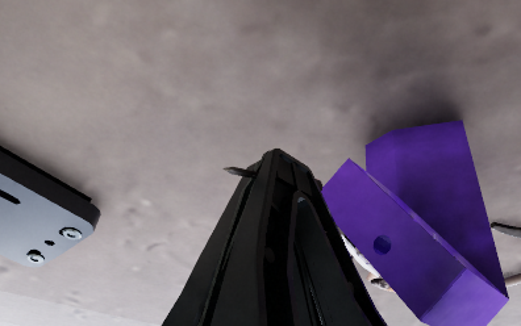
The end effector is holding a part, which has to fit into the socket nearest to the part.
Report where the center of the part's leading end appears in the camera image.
(315, 187)
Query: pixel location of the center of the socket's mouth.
(382, 244)
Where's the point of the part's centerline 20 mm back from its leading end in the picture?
(266, 177)
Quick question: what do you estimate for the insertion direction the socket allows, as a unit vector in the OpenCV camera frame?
[0.55, 0.47, 0.69]
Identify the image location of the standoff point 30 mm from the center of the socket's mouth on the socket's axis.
(325, 210)
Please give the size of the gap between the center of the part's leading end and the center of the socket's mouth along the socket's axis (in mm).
30.4
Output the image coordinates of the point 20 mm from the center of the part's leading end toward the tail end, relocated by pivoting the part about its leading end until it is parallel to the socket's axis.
(267, 155)
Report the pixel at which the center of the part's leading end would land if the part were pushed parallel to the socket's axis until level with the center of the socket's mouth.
(372, 224)
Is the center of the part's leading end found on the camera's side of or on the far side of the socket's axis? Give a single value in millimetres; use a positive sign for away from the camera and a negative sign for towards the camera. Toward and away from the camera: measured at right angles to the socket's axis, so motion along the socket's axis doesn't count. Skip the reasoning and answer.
6.4
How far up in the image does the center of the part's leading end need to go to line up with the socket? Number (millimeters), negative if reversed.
-3.5
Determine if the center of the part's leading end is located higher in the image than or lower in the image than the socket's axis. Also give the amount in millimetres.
3.5 mm higher
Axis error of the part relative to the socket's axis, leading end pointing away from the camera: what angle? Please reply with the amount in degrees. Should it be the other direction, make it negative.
9
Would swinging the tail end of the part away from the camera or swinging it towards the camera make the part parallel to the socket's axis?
Away
